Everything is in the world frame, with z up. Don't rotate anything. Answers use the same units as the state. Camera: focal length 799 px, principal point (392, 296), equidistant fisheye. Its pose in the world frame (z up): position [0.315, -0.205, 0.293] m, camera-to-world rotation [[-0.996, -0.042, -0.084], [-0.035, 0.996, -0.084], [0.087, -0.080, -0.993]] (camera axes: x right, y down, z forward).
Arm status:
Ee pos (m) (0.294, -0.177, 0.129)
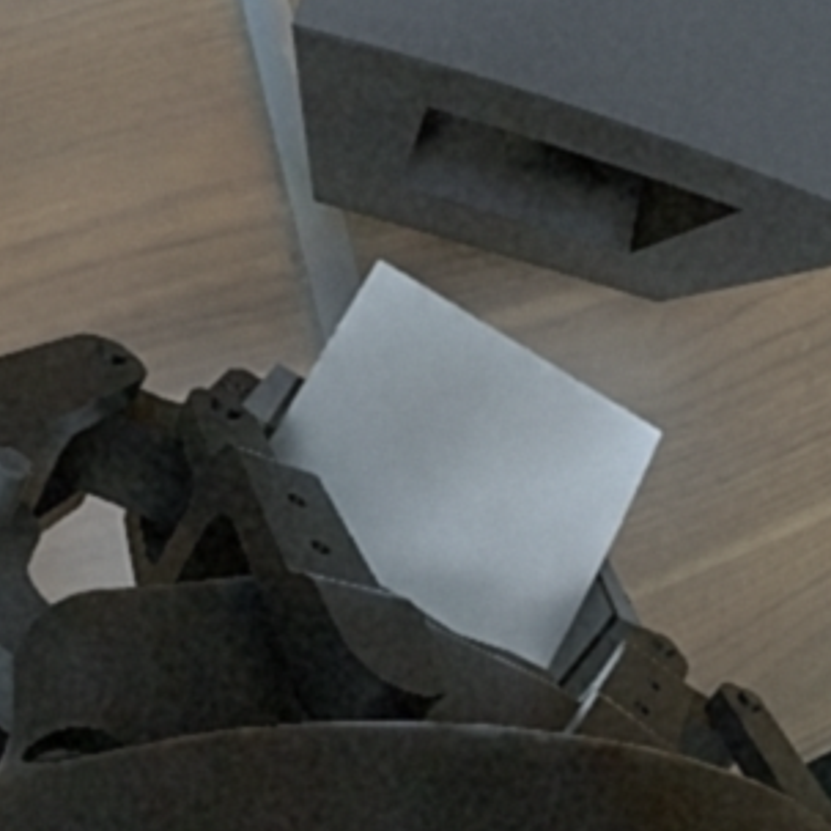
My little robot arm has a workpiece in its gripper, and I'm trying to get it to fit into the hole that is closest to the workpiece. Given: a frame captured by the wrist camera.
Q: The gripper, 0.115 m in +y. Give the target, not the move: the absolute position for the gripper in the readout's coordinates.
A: (0.294, -0.062, 0.129)
